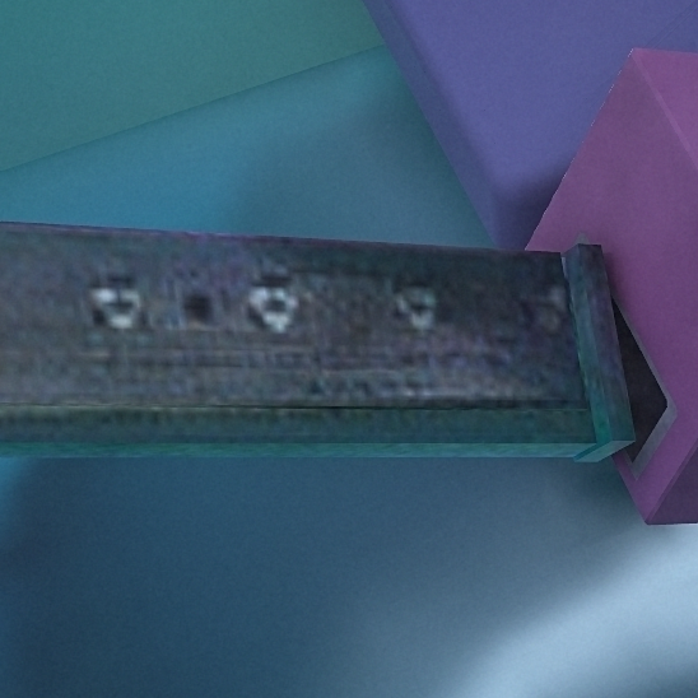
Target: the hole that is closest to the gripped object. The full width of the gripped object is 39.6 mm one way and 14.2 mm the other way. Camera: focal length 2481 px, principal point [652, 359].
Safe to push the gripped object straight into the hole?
No. Roll the gripped object 24° counterclockwise, as seen from its back end. Then slide it straight in.
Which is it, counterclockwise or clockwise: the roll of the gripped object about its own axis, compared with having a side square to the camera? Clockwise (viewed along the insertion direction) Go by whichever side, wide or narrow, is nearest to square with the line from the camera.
Counterclockwise
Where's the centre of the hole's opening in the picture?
[608, 353]
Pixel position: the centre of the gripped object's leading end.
[600, 352]
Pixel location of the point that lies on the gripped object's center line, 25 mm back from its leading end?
[490, 349]
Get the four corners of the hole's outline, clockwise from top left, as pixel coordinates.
[585, 245], [669, 404], [632, 463], [552, 305]
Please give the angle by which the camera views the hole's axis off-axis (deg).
57°
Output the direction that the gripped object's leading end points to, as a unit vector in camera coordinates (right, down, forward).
[0.81, 0.02, 0.58]
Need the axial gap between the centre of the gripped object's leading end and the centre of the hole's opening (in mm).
2.1 mm
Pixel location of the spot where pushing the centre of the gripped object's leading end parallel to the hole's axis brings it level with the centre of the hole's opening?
[609, 352]
